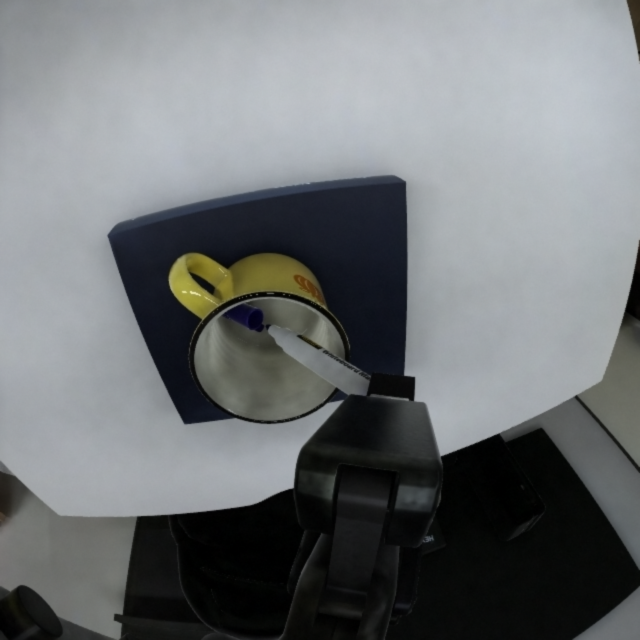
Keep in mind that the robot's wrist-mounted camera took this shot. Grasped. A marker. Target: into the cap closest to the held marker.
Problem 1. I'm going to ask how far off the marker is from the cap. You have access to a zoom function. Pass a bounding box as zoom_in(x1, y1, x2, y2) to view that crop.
zoom_in(210, 270, 310, 370)
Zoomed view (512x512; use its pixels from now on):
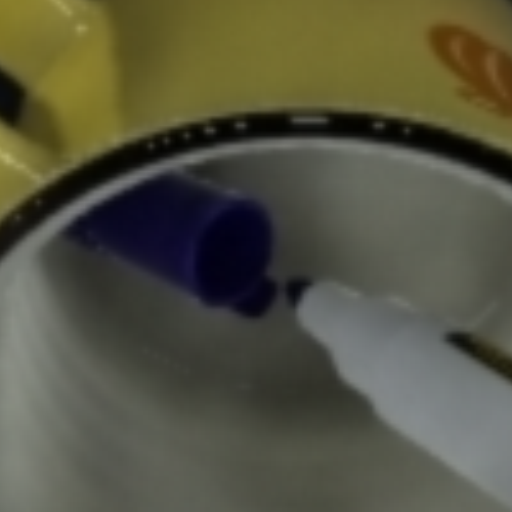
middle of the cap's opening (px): [232, 253]
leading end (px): [287, 284]
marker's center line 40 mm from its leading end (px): [478, 408]
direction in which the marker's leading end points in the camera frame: [-0.67, -0.36, 0.65]
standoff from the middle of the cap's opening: 7 mm
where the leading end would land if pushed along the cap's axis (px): [251, 268]
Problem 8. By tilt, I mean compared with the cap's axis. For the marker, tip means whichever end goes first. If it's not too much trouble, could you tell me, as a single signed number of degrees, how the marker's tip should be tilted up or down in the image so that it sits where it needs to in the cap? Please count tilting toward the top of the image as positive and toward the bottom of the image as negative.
-6°
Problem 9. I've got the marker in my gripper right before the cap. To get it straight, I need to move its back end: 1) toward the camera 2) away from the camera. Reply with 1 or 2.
2
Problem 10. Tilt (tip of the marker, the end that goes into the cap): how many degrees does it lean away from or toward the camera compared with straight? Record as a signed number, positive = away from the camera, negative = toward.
6°
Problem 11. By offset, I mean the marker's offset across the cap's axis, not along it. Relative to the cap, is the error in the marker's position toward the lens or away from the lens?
Away from the lens
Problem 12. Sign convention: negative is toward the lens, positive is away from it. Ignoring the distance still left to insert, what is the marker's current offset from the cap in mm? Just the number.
5
